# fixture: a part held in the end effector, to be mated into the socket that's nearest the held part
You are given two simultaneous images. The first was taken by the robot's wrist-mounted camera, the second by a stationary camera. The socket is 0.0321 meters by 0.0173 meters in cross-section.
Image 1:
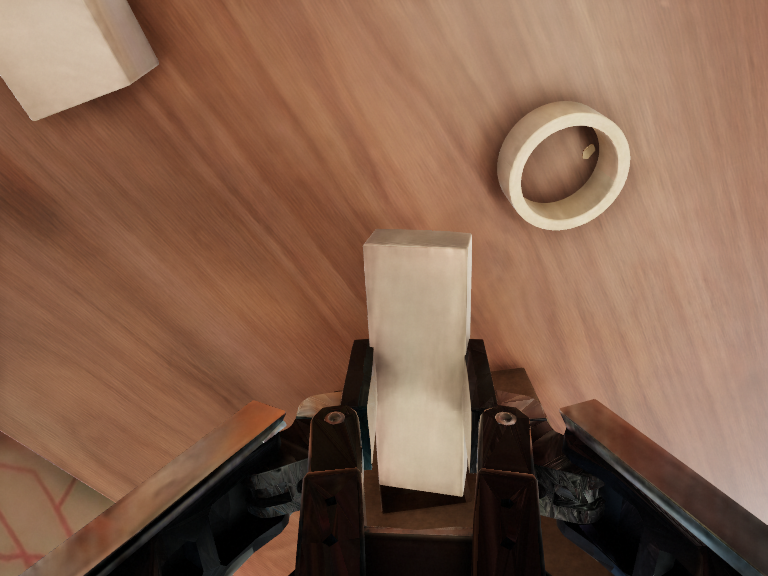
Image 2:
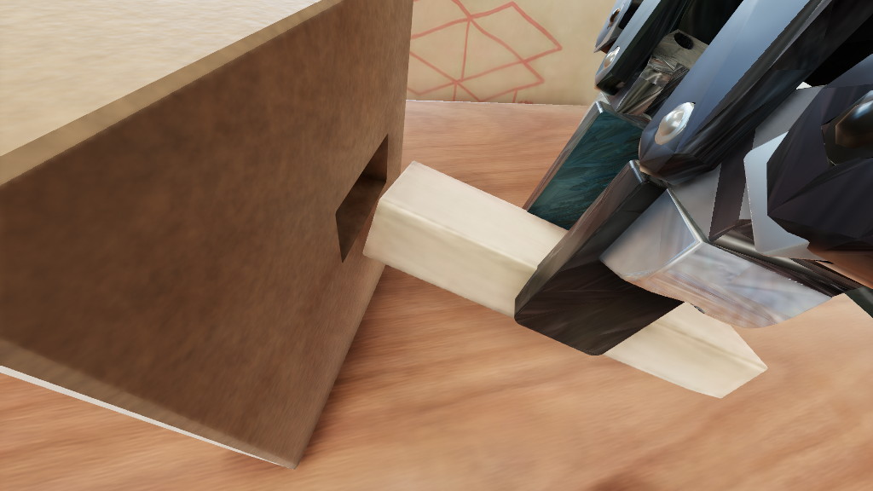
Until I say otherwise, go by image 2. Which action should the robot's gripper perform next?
Swing the part's rear end 8 deg toward the top of the picture and 5 deg toward the viewer, pivoting on its leading end. Roll it 18 deg anticlockwise, as seen from its rear end. Then slide it straight in.
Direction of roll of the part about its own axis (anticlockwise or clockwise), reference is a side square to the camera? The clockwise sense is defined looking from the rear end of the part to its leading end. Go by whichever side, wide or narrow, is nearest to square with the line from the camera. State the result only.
anticlockwise
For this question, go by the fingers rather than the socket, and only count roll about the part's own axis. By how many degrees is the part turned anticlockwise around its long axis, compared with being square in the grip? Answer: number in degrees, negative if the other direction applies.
-10
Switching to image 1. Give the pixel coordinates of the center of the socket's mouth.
(423, 486)
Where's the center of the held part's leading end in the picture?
(423, 476)
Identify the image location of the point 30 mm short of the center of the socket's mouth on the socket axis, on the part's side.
(419, 430)
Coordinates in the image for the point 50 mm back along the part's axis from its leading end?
(419, 356)
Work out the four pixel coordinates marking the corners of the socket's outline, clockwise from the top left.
(377, 472), (461, 461), (472, 501), (381, 513)
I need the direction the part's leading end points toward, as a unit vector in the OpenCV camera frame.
[0.06, 0.91, 0.42]
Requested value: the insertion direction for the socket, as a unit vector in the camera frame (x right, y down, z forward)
[0.08, 0.83, 0.55]
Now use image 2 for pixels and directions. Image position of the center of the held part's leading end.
(389, 201)
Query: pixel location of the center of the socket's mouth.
(366, 195)
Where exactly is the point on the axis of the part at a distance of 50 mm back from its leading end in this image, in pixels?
(569, 278)
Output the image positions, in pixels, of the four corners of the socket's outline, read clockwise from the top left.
(388, 132), (386, 183), (342, 264), (334, 213)
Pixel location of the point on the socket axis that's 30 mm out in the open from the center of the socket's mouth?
(481, 227)
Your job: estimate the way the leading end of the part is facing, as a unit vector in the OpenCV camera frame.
[-0.92, -0.39, -0.06]
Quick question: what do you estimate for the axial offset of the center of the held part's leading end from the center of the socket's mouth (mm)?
6.2 mm
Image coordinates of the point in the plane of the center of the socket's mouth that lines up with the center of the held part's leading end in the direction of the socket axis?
(365, 195)
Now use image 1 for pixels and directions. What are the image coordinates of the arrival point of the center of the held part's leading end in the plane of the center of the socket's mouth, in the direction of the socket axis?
(424, 487)
